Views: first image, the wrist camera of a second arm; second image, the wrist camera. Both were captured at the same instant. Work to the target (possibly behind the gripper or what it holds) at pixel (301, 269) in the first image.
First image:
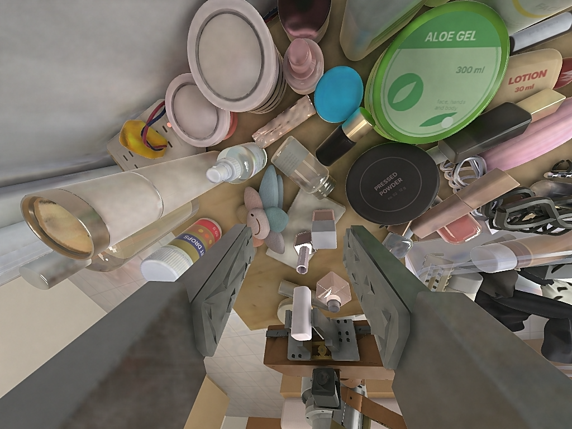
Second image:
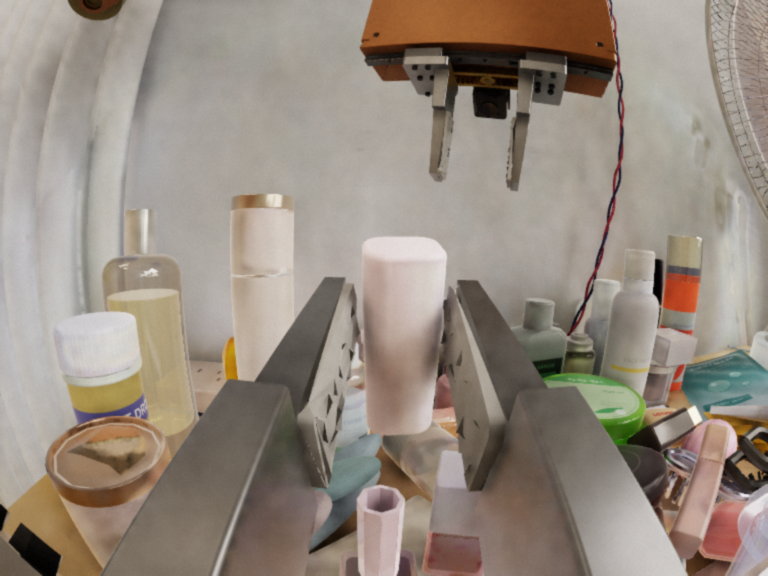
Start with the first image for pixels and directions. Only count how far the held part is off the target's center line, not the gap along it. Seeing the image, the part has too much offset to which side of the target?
The right
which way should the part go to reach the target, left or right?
left
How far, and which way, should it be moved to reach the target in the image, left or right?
3.5 mm left
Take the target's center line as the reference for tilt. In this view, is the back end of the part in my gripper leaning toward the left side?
No
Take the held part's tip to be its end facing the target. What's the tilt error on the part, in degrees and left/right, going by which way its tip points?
5° left
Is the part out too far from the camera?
No
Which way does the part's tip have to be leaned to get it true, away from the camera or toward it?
Away
